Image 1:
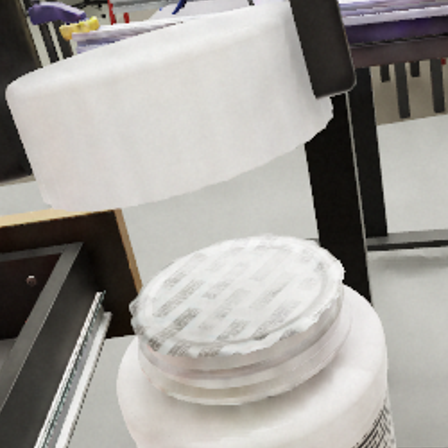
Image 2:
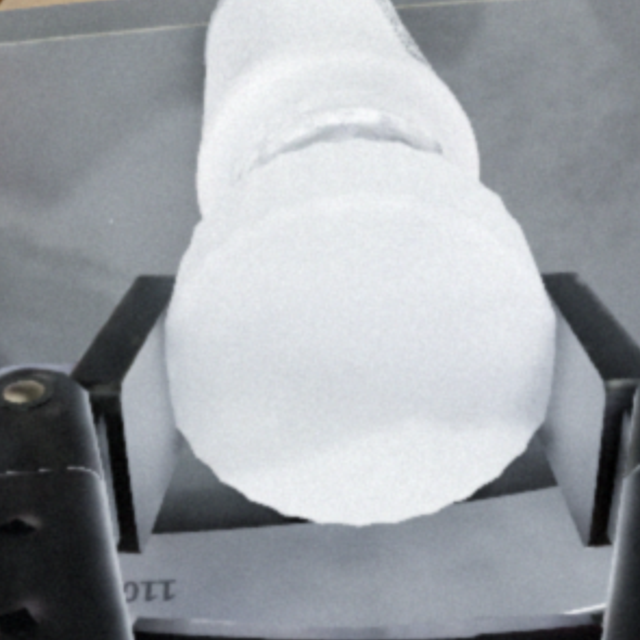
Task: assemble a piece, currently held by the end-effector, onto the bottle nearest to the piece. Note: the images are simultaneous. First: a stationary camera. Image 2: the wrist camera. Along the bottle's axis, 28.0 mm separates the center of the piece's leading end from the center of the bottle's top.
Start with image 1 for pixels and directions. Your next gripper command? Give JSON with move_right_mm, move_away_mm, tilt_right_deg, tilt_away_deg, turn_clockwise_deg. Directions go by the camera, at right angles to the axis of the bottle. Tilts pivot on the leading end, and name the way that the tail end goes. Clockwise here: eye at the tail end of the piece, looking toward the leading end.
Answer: {"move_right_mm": 2.2, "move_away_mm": -2.2, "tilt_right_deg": 5, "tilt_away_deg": -7, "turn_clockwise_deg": 0}
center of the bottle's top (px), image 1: (235, 285)
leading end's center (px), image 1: (190, 148)
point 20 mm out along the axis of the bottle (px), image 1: (214, 191)
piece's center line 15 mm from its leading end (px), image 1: (163, 65)
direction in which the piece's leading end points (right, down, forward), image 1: [0.25, 0.92, 0.31]
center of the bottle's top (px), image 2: (350, 222)
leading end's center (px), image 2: (357, 308)
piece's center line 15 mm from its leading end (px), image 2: (360, 364)
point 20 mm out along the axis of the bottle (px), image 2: (367, 286)
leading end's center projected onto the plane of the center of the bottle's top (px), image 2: (334, 215)
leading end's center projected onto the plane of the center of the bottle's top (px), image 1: (222, 282)
